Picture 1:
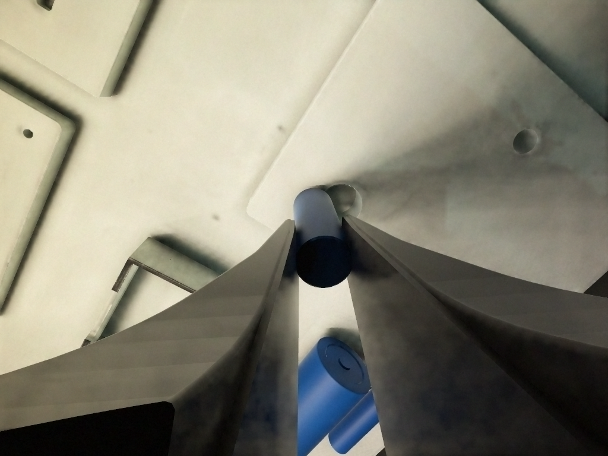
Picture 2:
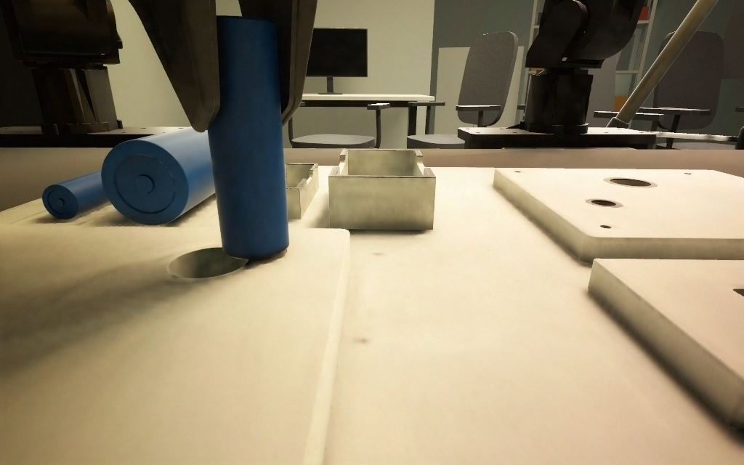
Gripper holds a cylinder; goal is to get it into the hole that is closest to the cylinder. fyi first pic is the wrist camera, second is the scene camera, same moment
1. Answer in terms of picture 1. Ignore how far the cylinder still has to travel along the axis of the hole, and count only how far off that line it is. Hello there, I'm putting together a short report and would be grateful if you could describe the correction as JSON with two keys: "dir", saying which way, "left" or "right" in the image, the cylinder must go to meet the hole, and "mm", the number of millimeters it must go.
{"dir": "right", "mm": 10.7}

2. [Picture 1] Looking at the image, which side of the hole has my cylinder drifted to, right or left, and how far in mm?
Left, 10.7 mm

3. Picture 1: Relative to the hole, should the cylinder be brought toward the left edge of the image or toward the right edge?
It should be brought toward the right edge.
